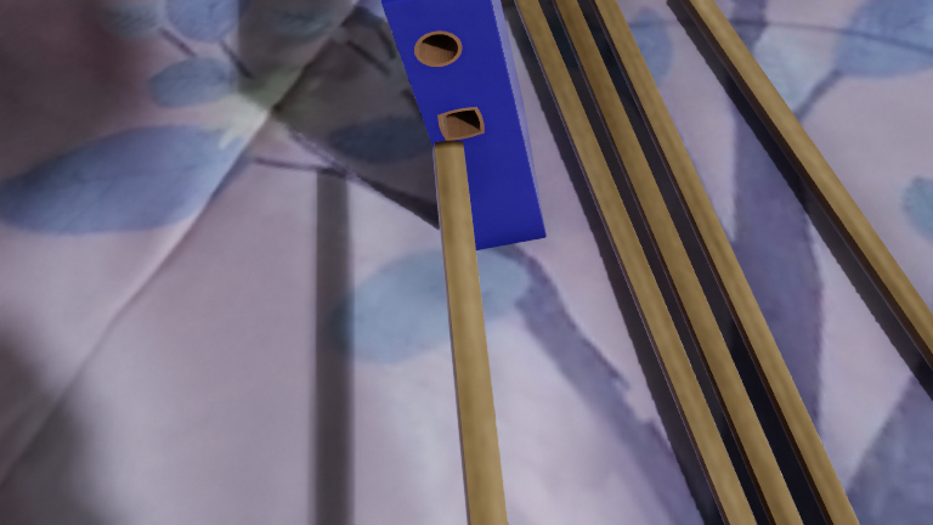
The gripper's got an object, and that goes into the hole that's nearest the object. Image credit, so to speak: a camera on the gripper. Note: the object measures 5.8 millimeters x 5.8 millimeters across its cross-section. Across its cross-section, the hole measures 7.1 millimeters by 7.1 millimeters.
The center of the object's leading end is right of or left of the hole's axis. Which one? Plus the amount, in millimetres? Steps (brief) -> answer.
Leading end at [448, 148], hole at [461, 124]
Gap along the axis ≈ 8.9 mm
Pushed straight in, it lands at [444, 113]
Its miss has a component of 15.9 px left
Scale that way ≈ 5.16 px/mm
Offset = 15.9 / 5.16 = 3.1 mm
Final answer: left, 3.1 mm
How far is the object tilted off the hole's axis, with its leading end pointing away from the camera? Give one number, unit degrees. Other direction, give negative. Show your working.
Leading end at [448, 148]
50 mm back along its center line: [472, 383]
If it were straight, that would be at [474, 387]
The difference has a component of 3.8 px toward the camera
At about 2.9 px/mm, that's 3.8 / 2.9 = 1.3 mm
Its rear end leans asin(1.3 / 50) = 1° that way, so its leading end points away from the camera
Final answer: 1
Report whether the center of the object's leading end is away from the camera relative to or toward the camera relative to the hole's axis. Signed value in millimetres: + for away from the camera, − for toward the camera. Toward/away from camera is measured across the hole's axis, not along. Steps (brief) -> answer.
Leading end at [448, 148], hole at [461, 124]
Gap along the axis ≈ 8.9 mm
Pushed straight in, it lands at [444, 113]
Its miss has a component of 12.8 px toward the camera
Scale that way ≈ 3.53 px/mm
Offset = 12.8 / 3.53 = 3.6 mm
Final answer: -3.6
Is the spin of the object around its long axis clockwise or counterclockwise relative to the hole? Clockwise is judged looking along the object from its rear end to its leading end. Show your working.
Across its leading end, its midline runs from [432, 149] to [463, 147]
Matched to the hole, that would run from [433, 151] to [463, 145]
So it's rolled about 13° clockwise
Final answer: clockwise
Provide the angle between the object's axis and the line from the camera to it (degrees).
48°
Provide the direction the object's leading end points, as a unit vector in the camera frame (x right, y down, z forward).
[-0.09, -0.81, 0.58]
